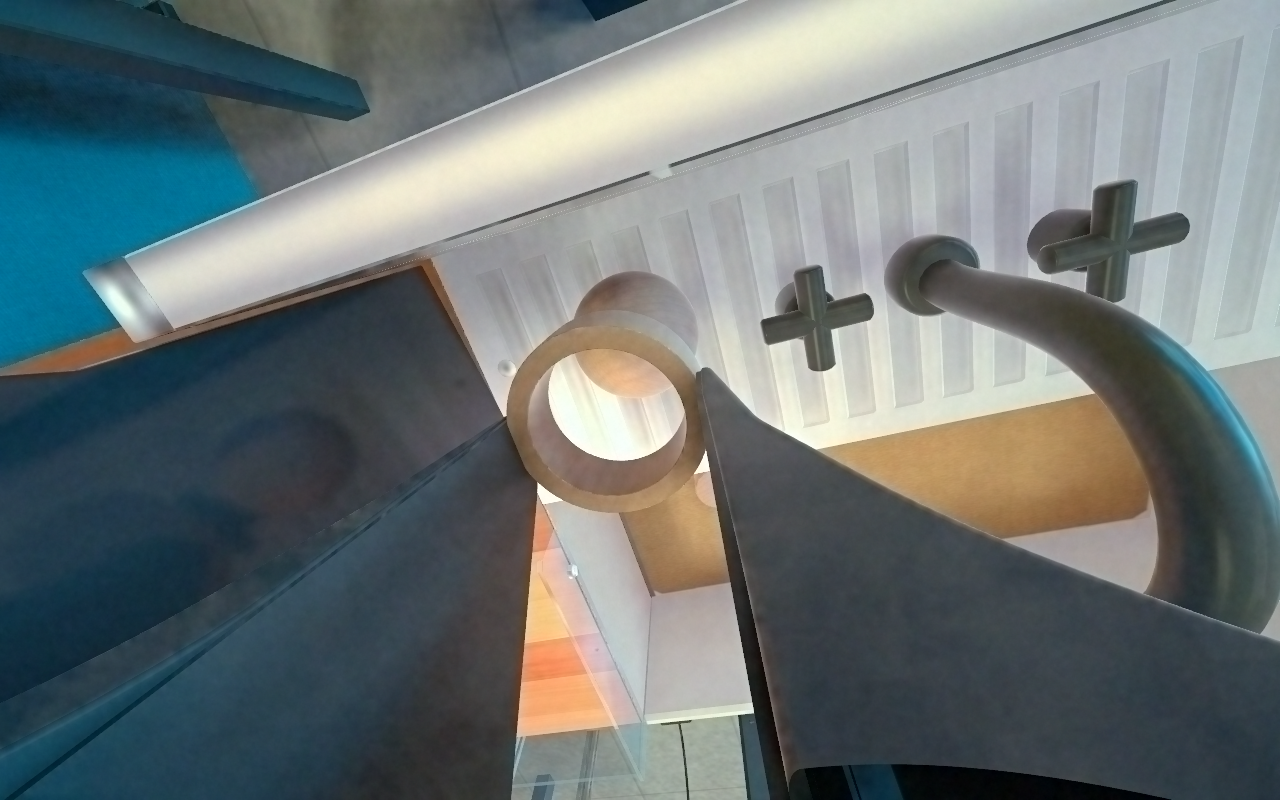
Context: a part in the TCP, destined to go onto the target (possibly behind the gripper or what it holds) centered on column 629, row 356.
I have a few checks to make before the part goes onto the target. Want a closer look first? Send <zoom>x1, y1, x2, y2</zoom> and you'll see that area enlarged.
<zoom>460, 240, 760, 540</zoom>
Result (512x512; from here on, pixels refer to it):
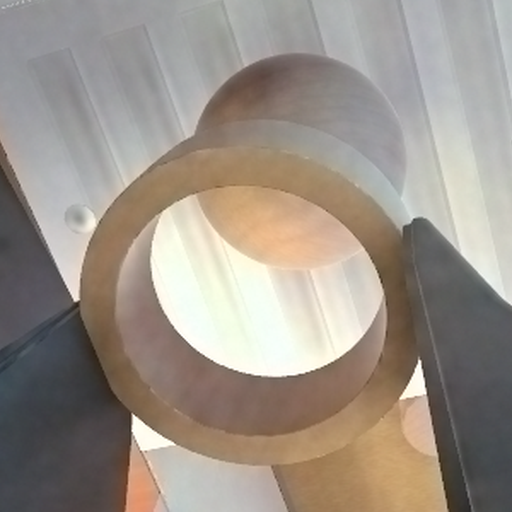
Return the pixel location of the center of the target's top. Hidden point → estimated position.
[288, 198]
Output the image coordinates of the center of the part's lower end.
[267, 271]
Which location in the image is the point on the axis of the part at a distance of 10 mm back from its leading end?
[256, 300]
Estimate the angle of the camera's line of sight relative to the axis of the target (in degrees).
19.9
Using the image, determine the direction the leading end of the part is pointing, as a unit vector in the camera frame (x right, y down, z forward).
[0.09, -0.36, 0.93]
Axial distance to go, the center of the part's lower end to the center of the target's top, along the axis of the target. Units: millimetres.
28.5 mm
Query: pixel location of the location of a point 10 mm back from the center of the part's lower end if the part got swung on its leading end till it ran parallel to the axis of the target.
[257, 304]
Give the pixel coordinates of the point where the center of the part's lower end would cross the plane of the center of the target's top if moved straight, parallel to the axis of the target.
[287, 201]
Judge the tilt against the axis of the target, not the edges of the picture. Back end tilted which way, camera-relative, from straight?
Toward the camera.
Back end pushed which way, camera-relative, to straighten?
Away from the camera.
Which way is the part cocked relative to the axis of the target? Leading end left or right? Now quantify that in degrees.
1.6° right
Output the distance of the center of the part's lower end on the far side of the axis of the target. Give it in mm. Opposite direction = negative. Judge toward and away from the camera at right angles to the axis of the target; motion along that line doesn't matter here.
0.6
